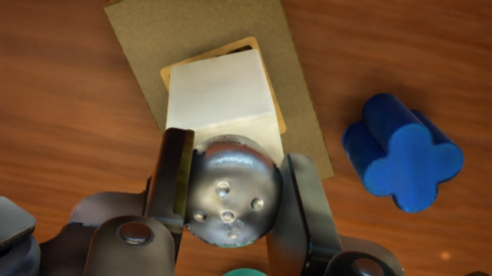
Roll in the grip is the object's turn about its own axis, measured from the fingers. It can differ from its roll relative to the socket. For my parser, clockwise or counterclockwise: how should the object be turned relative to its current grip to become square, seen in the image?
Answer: clockwise
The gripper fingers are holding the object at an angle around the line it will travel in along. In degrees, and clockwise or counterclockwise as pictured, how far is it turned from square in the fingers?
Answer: 25 degrees, counterclockwise
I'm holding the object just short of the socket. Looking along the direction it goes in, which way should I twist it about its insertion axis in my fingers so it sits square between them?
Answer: Clockwise
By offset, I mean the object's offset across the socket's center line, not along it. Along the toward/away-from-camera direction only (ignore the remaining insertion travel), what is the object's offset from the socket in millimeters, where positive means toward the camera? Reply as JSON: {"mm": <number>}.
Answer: {"mm": 3.3}
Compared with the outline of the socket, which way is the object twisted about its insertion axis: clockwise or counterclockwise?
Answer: It's twisted clockwise.
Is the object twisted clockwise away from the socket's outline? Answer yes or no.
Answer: Yes
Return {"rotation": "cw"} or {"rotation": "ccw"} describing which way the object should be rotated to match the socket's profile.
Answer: {"rotation": "ccw"}
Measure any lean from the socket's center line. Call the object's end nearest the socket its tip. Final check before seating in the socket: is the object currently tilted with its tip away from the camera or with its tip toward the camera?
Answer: It is tilted with its tip 2° away from the camera.
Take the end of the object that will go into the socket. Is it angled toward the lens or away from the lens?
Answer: Away from the lens
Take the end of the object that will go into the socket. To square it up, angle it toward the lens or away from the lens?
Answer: Toward the lens
